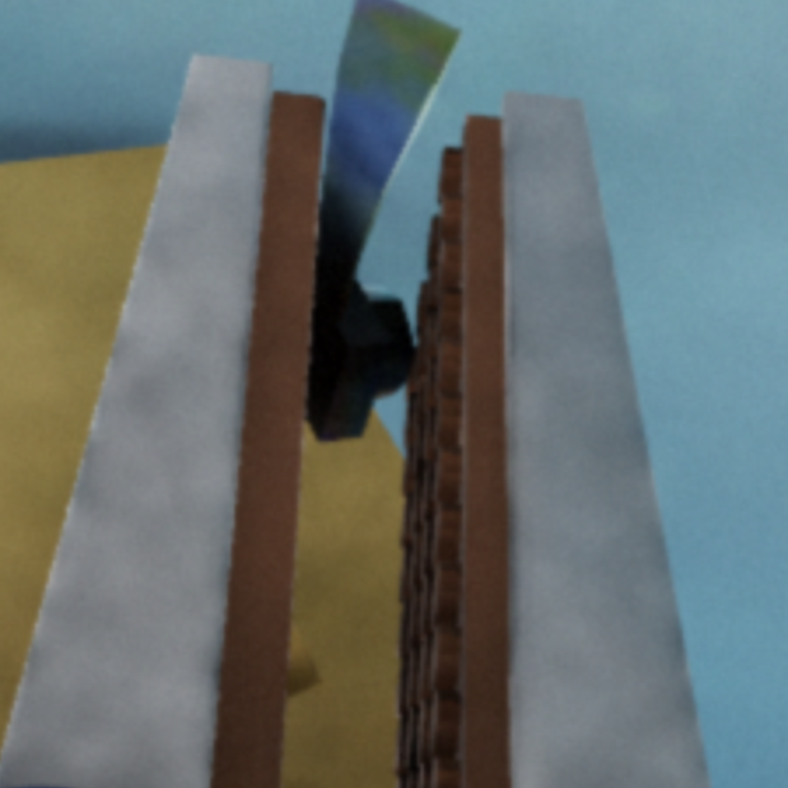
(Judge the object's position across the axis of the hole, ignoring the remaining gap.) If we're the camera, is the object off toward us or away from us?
away from us
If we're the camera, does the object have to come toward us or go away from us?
toward us
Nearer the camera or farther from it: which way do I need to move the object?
Nearer the camera.
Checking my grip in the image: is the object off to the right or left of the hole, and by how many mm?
Right, 4 mm
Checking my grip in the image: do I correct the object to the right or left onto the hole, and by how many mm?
Left, 4 mm
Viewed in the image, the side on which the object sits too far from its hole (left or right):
Right
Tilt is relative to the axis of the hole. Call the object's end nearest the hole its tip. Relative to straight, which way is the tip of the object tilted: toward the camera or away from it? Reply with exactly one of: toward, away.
away
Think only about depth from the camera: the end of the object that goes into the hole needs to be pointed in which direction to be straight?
Toward the camera
